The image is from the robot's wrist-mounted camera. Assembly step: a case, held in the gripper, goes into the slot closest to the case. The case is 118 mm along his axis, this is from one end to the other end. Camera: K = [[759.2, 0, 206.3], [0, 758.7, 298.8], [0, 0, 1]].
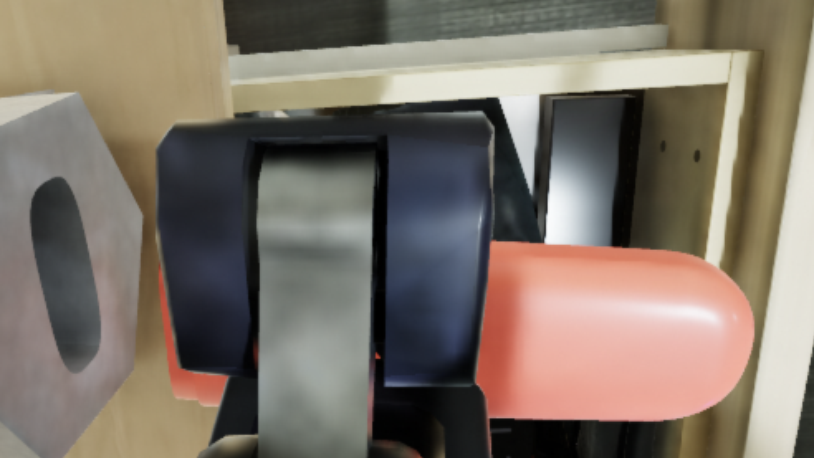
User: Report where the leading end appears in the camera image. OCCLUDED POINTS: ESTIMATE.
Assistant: (174, 320)
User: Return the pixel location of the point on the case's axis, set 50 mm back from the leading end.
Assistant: (391, 327)
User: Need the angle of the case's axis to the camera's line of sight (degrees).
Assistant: 73.4°
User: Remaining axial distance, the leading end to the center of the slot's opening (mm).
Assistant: 15.5 mm
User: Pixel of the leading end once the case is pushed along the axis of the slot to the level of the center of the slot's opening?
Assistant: (116, 317)
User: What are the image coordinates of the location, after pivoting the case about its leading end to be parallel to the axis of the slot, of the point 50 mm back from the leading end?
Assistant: (389, 328)
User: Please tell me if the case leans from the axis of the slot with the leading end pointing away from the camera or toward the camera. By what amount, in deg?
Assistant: toward, 6.4°
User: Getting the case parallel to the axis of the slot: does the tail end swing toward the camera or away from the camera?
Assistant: toward
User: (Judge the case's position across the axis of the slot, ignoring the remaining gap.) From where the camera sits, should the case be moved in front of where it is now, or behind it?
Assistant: in front
